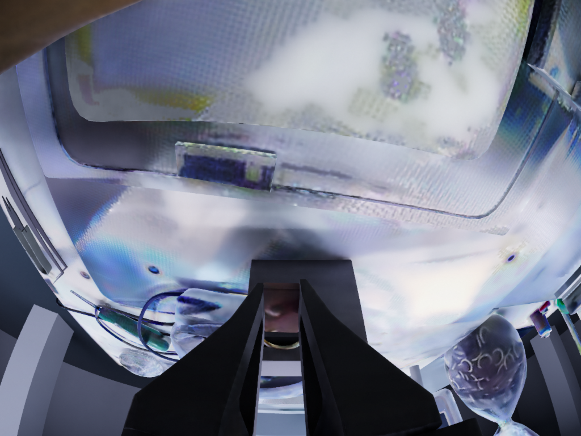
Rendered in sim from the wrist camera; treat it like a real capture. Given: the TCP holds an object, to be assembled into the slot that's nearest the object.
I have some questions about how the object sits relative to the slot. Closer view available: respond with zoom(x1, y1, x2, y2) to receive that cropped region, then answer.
zoom(220, 270, 340, 390)
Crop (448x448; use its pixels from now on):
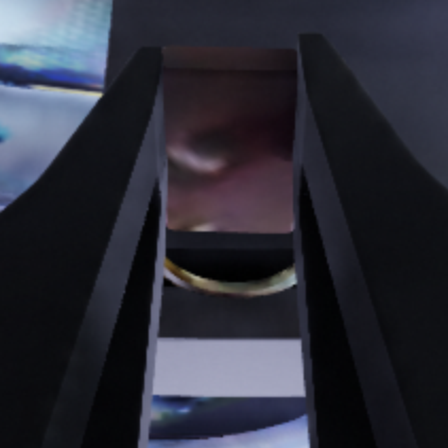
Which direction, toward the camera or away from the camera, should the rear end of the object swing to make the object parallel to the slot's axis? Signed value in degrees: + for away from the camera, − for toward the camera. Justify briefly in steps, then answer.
If it were straight, the object would be seen about 22° from end-on
It's seen about 33° from end-on
Its rear end leans 33 - 22 = 11° away from the camera, so its leading end points toward the camera
So: -11
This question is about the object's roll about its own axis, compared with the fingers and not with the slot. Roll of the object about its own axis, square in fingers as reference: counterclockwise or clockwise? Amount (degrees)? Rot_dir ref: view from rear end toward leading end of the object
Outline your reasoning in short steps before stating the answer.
Across its leading end, its midline runs from [191, 293] to [271, 295]
Square in the fingers, that would run from [191, 294] to [271, 295]
So it's rolled about 2° clockwise
So: clockwise, 2°
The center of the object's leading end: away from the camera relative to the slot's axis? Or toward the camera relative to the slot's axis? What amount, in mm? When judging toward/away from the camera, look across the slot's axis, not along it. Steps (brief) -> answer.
Leading end at [231, 295], slot at [230, 268]
Gap along the axis ≈ 0.3 mm
Pushed straight in, it lands at [231, 295]
Its miss has a component of 27.6 px toward the camera
Scale that way ≈ 6.3 px/mm
Offset = 27.6 / 6.3 = 4.4 mm
So: toward, 4.4 mm
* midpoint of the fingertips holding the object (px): [230, 82]
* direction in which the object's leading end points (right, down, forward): [-0.02, 0.88, 0.48]
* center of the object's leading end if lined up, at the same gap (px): [230, 267]
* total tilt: 12°
